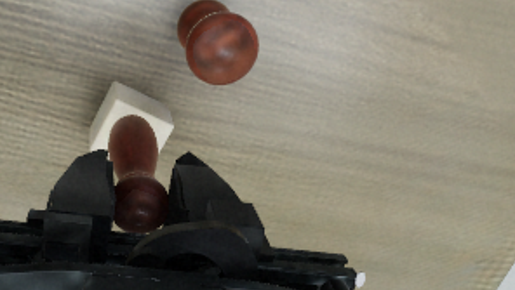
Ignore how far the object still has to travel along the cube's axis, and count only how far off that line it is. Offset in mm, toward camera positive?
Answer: 13.6 mm

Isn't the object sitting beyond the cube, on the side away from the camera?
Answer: No

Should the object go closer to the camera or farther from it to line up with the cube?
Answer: Farther

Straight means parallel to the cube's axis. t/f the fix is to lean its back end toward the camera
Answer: false

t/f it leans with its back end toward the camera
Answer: true
